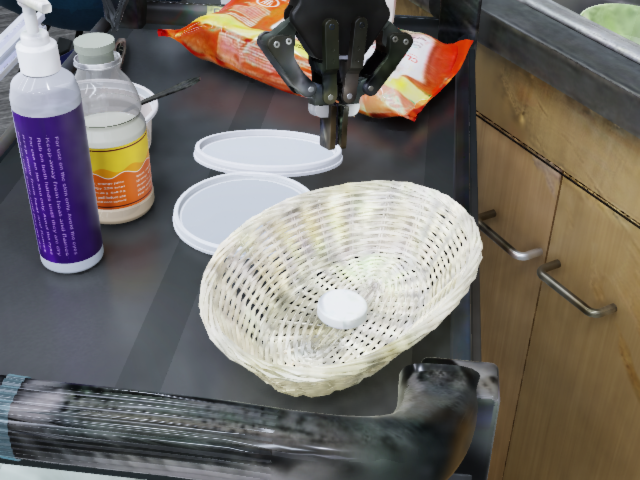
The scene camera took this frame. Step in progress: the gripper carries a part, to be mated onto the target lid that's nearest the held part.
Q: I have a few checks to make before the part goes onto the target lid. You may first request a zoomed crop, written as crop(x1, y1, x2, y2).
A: crop(120, 10, 410, 300)
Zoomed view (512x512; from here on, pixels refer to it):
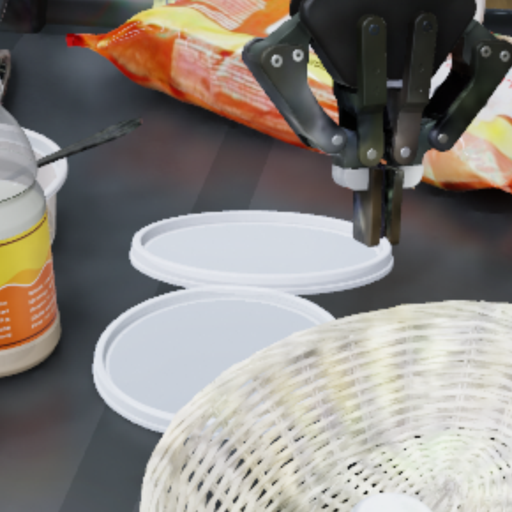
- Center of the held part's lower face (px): x=262, y=258
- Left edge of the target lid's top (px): x=93, y=352
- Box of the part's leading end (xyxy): [130, 226, 392, 295]
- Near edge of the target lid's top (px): x=224, y=422
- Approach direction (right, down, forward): [-0.01, 0.82, 0.57]
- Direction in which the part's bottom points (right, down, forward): [-0.04, 0.94, 0.34]
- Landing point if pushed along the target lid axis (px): x=263, y=327
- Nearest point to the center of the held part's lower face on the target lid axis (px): x=220, y=278
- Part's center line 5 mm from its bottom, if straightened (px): x=261, y=248
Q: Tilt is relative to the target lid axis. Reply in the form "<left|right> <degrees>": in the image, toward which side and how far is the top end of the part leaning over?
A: right 2.7
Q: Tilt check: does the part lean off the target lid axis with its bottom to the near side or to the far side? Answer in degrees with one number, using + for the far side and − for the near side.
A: -14.3
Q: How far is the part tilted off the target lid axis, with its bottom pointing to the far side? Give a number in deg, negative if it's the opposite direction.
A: -14.3
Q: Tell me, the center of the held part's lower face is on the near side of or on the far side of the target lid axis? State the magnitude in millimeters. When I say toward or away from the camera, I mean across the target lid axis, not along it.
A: 17 mm to the far side
